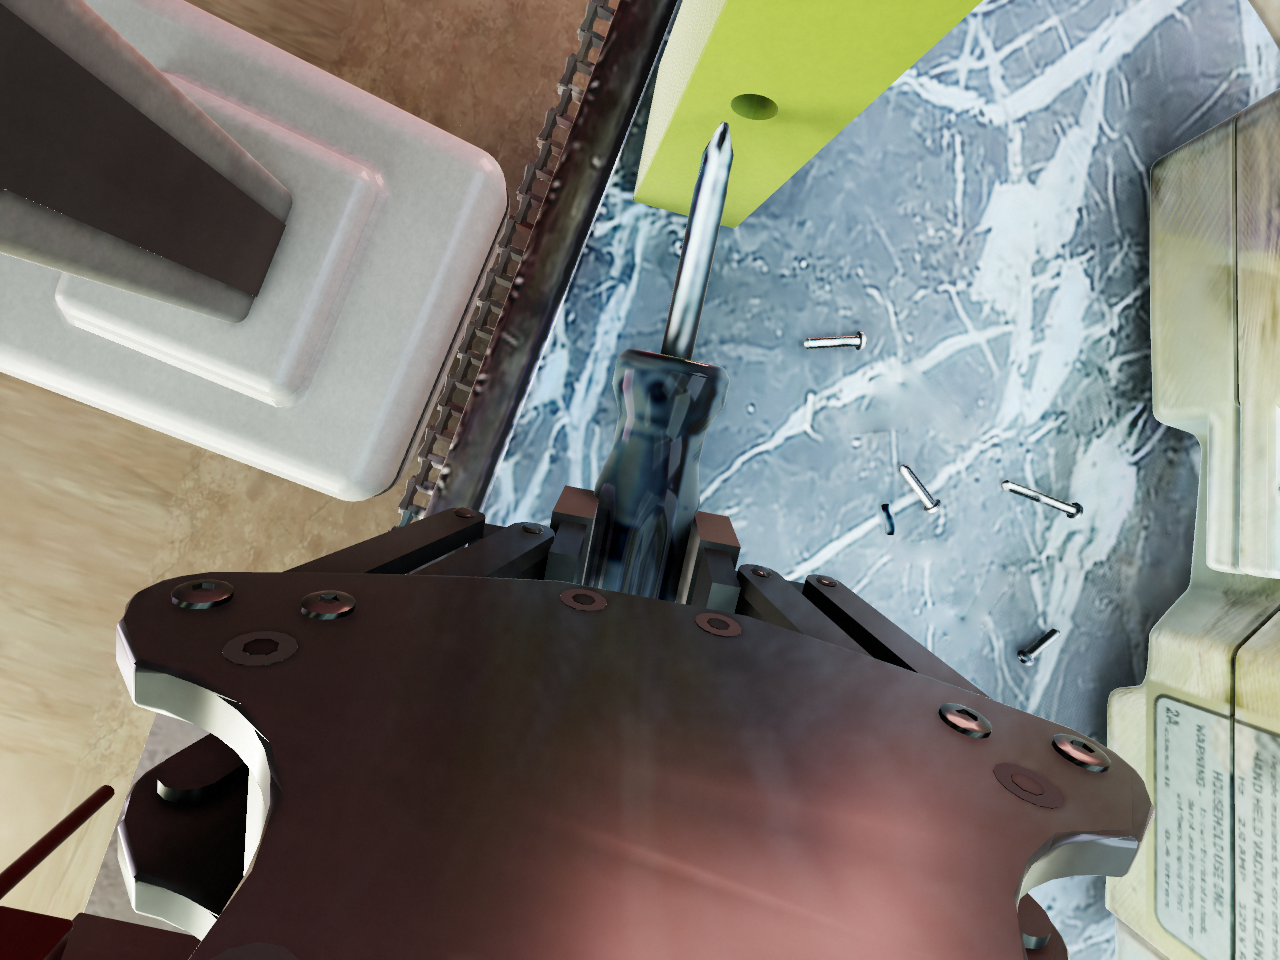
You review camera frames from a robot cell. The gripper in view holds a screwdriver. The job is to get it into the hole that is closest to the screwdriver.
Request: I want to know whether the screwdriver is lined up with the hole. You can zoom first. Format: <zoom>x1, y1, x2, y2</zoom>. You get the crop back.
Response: <zoom>610, 40, 840, 270</zoom>
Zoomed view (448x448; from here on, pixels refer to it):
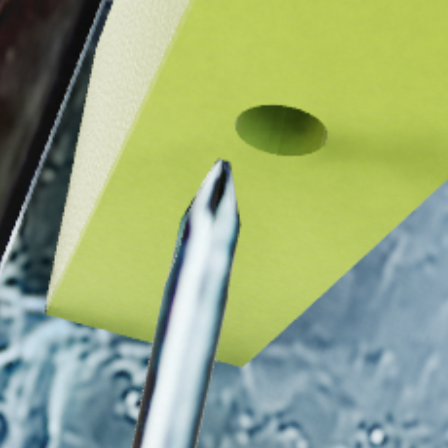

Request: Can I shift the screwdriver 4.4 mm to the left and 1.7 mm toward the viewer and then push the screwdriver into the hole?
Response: No. That move goes the wrong way. Tilt the screwdriver's rear end 7 degrees toward the viewer, pivoting on its leading end. Move the screwdriver 4.4 mm to the right and 1.7 mm toward the viewer. Then guide it straight in.
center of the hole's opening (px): [281, 131]
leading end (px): [223, 161]
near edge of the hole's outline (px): [287, 106]
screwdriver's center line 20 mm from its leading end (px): [174, 396]
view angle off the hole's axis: 63 degrees
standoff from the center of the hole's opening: 2.6 mm
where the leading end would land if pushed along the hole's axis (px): [229, 132]
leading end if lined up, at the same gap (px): [275, 161]
